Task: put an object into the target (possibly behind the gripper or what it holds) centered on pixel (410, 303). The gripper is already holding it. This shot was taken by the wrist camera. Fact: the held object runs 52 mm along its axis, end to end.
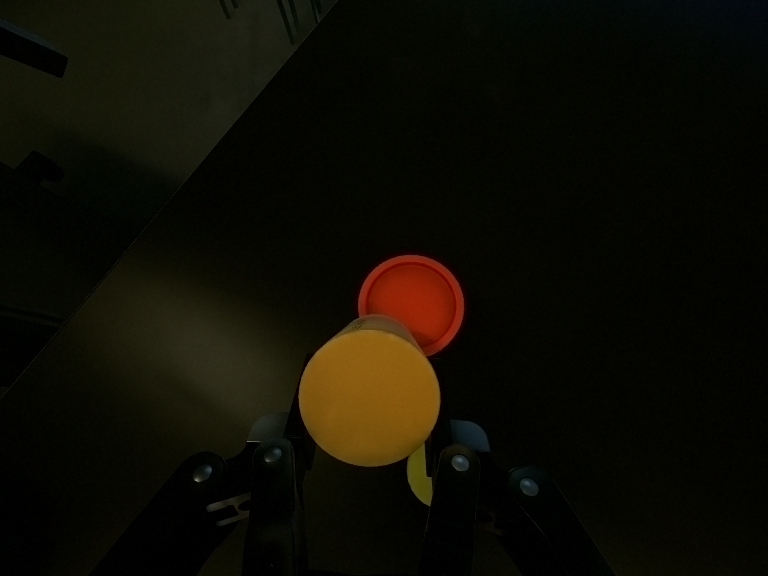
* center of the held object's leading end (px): x=375, y=353
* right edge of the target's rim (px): x=456, y=302
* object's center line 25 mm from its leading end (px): x=373, y=371
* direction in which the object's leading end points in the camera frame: [0.02, -0.11, 0.99]
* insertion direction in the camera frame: [0.06, 0.30, 0.95]
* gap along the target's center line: 8.1 mm
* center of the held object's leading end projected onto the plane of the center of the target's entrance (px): x=377, y=355
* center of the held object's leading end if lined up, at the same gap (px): x=411, y=299

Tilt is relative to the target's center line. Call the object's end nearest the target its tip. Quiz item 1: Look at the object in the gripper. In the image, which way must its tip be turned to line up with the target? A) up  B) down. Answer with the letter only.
B

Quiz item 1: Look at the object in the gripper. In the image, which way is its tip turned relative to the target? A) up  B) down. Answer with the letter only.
A

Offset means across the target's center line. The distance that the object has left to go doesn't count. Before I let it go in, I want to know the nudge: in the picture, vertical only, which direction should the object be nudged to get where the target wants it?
Up

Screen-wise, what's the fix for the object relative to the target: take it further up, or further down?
Take it further up on the screen.
